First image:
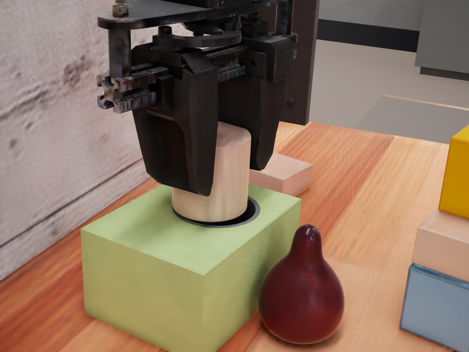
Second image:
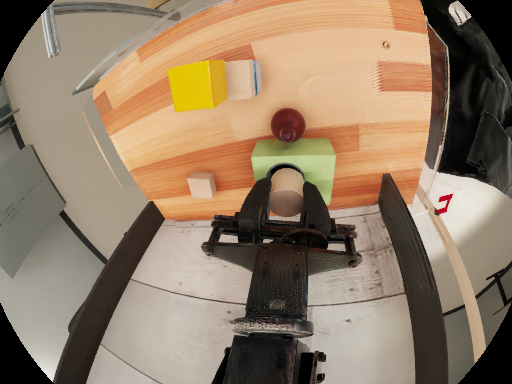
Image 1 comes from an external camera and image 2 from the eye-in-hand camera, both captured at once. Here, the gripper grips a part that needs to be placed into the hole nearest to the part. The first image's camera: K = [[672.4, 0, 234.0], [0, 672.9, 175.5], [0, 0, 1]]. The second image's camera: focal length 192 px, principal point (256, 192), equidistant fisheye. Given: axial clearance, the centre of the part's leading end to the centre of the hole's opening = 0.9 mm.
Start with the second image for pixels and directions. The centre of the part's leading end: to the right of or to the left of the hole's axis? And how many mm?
right, 2.0 mm
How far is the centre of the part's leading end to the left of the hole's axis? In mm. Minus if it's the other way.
-2.0
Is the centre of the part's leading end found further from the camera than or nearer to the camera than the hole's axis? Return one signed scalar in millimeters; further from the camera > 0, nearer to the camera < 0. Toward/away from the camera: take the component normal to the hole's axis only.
+1.9
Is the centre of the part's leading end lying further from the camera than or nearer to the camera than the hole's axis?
further
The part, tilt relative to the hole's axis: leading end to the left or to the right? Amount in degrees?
0°
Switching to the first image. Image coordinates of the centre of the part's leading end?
(209, 205)
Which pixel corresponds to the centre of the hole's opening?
(216, 207)
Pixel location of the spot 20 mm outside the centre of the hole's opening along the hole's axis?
(218, 160)
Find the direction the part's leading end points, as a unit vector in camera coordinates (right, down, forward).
[-0.05, 0.92, 0.40]
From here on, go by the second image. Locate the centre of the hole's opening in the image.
(285, 179)
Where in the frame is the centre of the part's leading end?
(287, 181)
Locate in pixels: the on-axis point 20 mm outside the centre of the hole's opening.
(284, 193)
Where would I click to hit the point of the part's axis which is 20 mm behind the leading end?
(286, 196)
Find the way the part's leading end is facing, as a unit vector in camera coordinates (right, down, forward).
[0.16, -0.62, 0.77]
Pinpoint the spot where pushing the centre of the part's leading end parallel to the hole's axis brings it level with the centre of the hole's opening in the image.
(287, 181)
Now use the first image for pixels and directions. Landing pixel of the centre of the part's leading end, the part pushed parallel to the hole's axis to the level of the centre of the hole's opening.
(209, 207)
